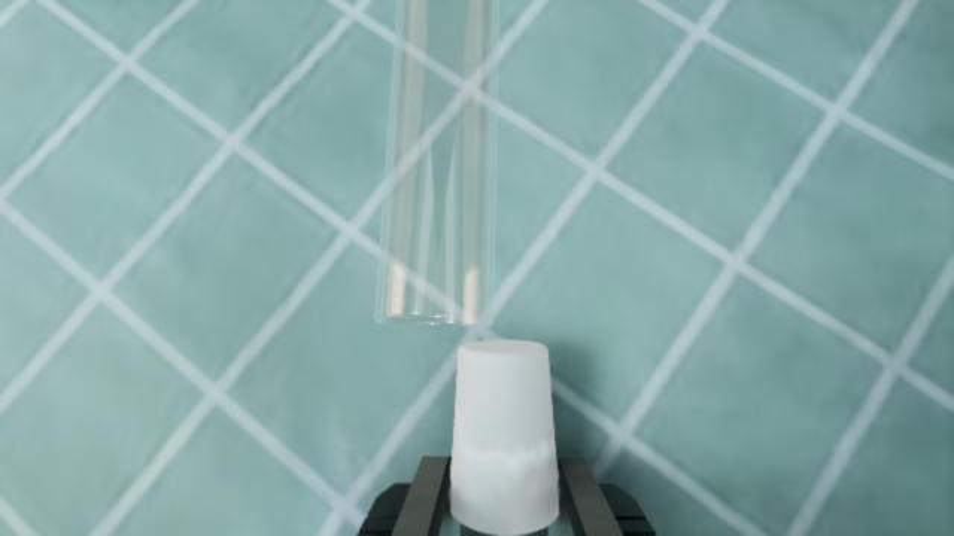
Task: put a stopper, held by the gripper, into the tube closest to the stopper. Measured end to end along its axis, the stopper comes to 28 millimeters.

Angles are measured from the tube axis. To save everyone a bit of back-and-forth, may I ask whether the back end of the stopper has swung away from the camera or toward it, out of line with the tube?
Away

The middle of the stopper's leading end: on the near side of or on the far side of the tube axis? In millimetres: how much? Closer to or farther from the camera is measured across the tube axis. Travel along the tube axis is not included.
Can't tell exactly from this view: somewhere between 3.0 mm to the near side and 8.0 mm to the far side. I'd look again from closer, or from another side.

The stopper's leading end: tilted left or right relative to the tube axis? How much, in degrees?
left, 2.0°

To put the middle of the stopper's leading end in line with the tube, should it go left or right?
left

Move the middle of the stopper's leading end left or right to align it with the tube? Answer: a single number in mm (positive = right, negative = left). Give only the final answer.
-11.9

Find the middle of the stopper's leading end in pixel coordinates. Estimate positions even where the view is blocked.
(502, 345)

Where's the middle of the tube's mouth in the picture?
(434, 323)

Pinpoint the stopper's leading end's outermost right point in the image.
(547, 345)

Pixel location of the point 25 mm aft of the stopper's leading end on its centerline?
(504, 487)

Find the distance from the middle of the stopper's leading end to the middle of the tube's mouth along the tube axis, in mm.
3.3 mm

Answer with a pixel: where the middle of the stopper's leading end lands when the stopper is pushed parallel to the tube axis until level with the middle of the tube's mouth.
(503, 326)
